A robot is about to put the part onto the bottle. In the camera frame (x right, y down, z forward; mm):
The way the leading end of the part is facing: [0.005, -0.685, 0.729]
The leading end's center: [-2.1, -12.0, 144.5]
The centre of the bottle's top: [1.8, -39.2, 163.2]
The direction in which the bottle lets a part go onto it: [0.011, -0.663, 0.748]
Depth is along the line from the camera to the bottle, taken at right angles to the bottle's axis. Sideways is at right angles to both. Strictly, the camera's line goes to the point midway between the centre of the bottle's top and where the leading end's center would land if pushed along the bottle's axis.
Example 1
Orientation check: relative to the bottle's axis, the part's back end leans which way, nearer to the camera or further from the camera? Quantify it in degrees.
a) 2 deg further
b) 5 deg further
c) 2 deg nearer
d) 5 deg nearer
a

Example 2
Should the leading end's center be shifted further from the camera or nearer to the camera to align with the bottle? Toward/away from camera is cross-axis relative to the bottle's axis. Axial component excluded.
nearer

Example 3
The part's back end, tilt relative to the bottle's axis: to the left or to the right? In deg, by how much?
0 deg

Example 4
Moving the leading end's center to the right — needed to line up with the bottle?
yes
